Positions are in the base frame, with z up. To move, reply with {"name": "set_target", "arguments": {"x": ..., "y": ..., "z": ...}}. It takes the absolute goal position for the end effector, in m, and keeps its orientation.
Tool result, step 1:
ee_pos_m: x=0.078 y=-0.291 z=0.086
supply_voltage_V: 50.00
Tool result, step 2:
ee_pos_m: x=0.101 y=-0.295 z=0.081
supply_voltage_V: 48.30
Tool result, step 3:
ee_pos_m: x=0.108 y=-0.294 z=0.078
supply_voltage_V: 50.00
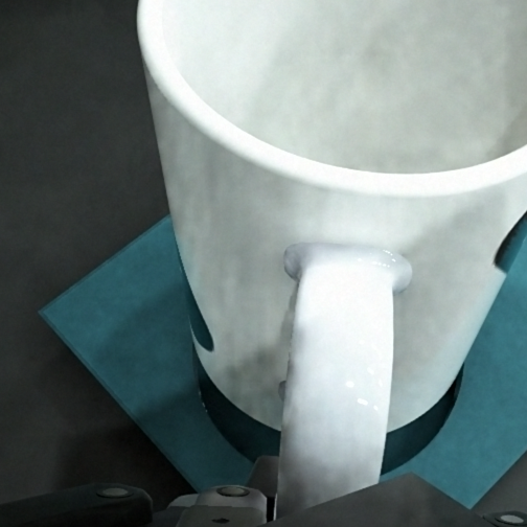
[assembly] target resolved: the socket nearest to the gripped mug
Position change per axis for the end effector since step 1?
x=0.030 y=-0.003 z=-0.008
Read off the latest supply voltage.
50.00 V
